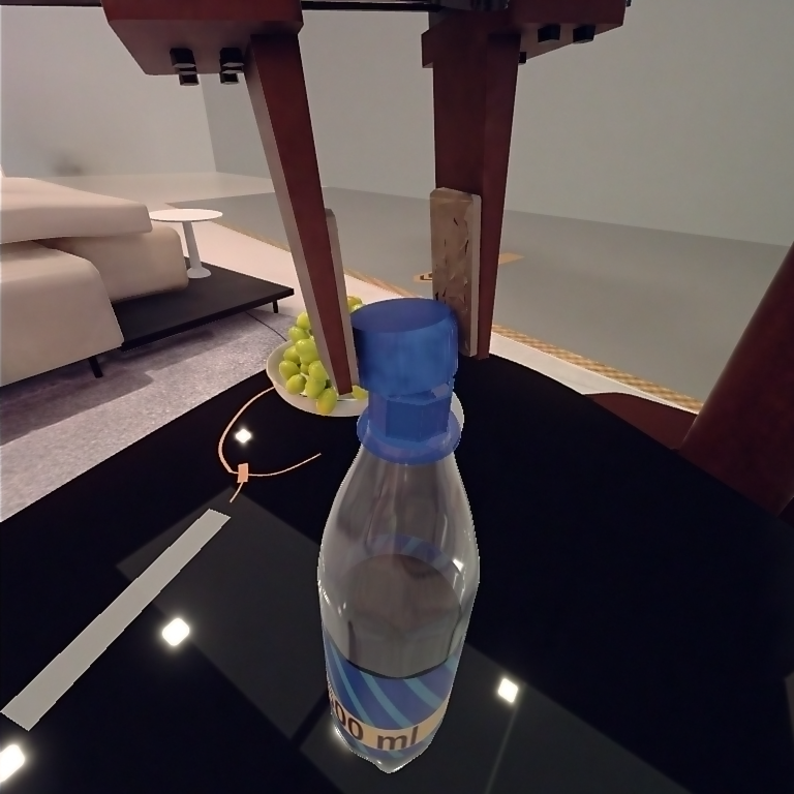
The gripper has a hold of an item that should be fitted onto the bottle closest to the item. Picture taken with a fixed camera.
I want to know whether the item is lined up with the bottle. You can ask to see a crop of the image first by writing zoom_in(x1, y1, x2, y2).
zoom_in(280, 250, 490, 460)
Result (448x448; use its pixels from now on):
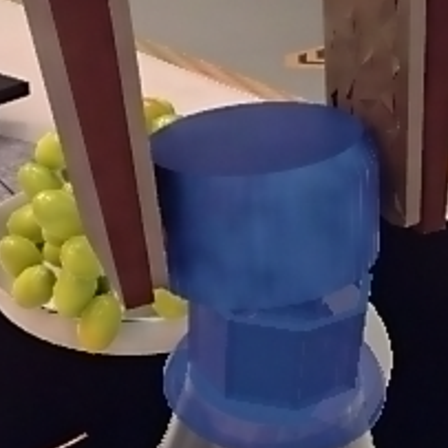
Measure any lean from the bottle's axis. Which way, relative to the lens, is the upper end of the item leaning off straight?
Away from the lens
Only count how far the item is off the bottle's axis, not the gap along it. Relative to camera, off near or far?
Far
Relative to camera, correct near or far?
Near
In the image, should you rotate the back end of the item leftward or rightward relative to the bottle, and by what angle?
Rightward, 8°
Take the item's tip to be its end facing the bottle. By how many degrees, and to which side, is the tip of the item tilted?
8° to the right
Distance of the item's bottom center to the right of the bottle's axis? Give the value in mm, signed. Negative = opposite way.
-2.8
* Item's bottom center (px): (263, 251)
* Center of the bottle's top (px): (282, 279)
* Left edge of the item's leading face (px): (150, 257)
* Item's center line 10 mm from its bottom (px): (257, 180)
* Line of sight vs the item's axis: 64 degrees
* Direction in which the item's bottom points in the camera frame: [0.09, 0.86, 0.50]
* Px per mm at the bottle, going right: 7.5
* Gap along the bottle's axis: 3.6 mm
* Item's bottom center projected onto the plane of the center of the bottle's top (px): (262, 274)
